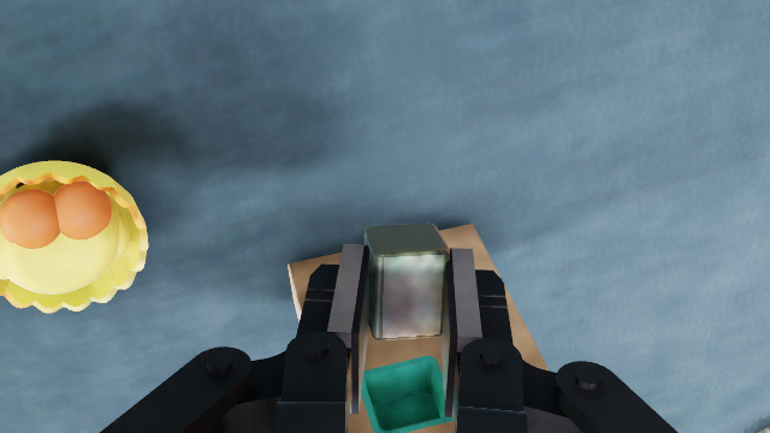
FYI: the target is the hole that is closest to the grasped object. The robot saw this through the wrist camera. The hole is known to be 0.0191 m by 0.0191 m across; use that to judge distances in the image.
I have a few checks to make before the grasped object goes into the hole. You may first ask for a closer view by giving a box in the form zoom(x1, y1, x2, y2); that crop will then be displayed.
zoom(240, 123, 550, 433)
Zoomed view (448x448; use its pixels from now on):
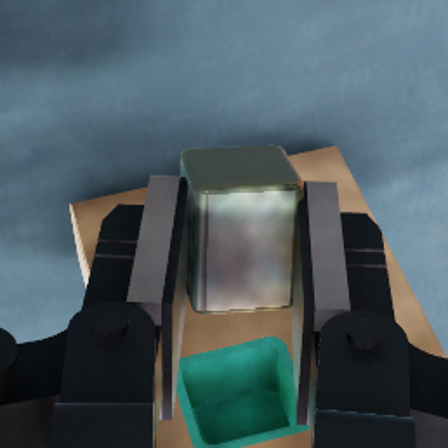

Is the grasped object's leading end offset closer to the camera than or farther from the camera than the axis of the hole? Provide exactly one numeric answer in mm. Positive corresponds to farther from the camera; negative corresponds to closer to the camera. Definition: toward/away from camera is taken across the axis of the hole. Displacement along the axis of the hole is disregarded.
0.4

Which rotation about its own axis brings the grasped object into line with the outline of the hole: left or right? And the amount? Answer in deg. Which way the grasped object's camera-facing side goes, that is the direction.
4.8 deg right

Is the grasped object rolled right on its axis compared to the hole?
no

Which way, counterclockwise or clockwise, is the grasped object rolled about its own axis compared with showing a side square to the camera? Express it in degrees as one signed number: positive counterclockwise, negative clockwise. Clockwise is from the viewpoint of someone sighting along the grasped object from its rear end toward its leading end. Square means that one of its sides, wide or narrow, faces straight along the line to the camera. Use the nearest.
11.9

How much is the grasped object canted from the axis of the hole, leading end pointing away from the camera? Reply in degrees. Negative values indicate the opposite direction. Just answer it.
-20.1

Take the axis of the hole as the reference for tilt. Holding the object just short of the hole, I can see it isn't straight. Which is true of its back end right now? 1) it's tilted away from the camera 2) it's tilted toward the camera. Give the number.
1

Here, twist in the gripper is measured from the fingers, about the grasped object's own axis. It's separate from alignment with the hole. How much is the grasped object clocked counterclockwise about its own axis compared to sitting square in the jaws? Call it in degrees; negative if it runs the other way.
12.2

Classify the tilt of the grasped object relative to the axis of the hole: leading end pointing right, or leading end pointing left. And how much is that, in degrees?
4.4 deg left
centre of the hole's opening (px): x=240, y=393
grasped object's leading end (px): x=236, y=288
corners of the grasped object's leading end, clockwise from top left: x=177, y=267, x=276, y=261, x=300, y=310, x=193, y=317
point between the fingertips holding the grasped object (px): x=240, y=248
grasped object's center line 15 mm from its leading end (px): x=239, y=208
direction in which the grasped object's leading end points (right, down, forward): [-0.02, 0.93, 0.36]
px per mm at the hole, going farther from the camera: 4.4
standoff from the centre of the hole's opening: 28.5 mm
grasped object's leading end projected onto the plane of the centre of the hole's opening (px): x=242, y=391
